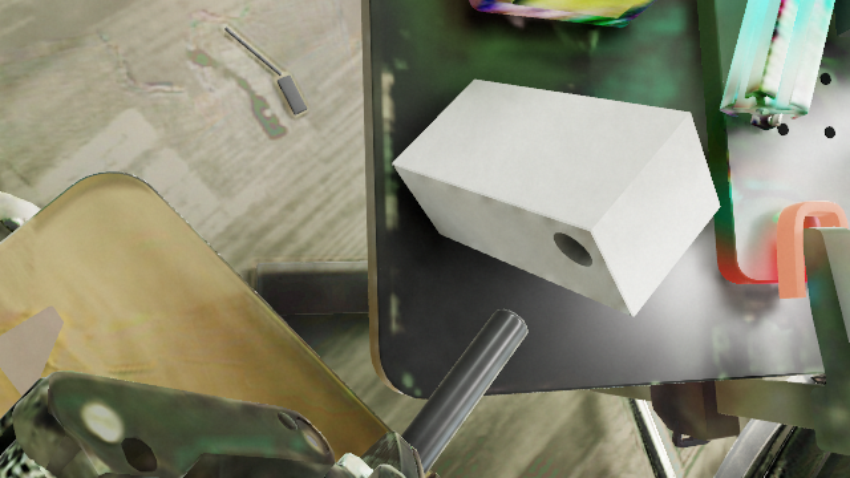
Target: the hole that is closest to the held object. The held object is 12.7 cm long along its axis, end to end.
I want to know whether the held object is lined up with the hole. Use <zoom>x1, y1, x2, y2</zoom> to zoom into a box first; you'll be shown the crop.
<zoom>380, 148, 710, 478</zoom>
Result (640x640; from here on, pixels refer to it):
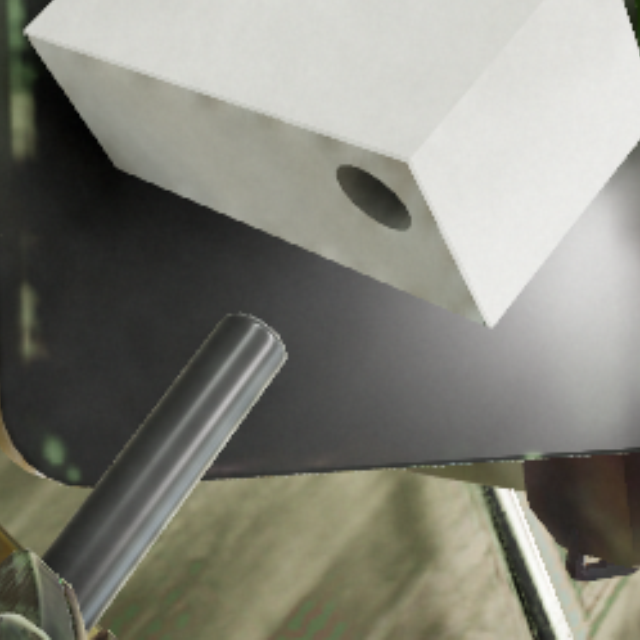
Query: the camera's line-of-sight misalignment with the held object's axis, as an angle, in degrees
67.1
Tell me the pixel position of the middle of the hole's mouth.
[373, 198]
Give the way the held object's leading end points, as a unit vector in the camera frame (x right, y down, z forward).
[0.59, -0.70, 0.40]
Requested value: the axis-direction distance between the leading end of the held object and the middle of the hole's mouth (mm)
29.4
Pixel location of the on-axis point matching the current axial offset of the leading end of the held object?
[252, 341]
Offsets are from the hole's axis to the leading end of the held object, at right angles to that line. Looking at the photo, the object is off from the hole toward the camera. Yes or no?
Yes
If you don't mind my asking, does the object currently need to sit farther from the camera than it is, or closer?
farther
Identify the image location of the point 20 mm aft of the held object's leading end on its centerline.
[179, 441]
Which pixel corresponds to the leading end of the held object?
[259, 332]
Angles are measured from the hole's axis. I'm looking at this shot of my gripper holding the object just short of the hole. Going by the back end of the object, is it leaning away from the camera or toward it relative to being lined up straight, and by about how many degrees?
Toward the camera, 7.6°
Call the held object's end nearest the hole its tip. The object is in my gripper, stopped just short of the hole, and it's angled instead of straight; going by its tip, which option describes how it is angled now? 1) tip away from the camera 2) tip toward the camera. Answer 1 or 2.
1
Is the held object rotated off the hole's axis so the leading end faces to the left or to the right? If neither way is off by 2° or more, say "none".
left
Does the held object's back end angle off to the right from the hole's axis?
yes
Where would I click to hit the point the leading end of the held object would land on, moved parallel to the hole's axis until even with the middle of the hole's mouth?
[383, 185]
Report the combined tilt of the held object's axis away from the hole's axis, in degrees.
8.3
